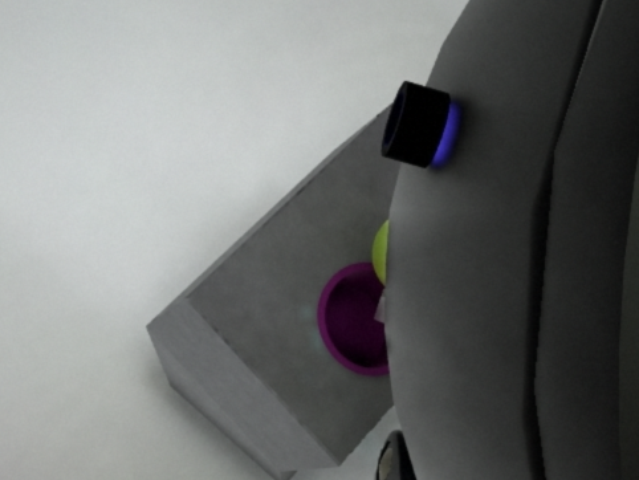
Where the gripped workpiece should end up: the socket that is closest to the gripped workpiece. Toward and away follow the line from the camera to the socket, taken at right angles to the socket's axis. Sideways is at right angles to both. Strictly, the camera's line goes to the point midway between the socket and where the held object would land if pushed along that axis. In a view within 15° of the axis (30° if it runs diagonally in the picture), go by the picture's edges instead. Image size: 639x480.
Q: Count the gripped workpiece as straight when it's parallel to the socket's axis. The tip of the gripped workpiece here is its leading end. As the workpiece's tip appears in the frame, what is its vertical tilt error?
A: Tip tilted up
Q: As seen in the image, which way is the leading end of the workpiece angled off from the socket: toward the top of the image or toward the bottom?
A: top
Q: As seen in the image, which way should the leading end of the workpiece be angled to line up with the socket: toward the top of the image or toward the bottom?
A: bottom
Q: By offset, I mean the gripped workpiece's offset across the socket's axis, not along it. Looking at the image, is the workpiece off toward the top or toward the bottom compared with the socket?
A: It's off toward the top of the image.
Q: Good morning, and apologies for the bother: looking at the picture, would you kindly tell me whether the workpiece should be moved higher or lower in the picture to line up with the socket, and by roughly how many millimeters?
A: Lower, by 8.6 mm
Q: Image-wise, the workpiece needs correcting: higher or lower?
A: Lower
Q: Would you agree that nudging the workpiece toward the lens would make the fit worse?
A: No
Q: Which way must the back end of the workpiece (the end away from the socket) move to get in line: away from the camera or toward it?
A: Away from the camera
